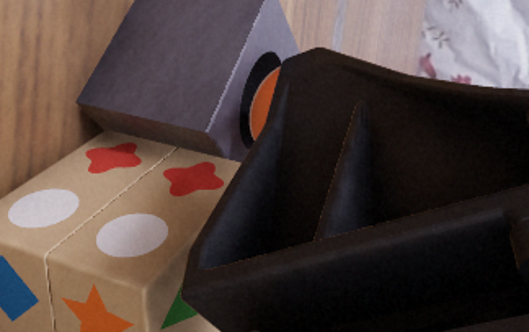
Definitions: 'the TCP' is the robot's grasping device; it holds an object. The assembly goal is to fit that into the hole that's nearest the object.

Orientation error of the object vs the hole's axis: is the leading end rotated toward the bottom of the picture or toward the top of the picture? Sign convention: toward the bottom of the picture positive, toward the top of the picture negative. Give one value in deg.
-8
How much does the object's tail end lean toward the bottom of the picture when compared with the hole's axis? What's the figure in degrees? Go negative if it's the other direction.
+8
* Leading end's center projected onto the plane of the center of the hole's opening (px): (262, 103)
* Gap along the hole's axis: 8 mm
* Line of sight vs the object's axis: 42°
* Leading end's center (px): (288, 109)
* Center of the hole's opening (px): (263, 100)
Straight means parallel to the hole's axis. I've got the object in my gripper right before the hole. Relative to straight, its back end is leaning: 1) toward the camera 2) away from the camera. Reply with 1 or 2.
1
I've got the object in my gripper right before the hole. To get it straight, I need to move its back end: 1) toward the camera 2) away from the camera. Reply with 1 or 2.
2
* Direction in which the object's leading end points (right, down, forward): [-0.64, -0.17, 0.75]
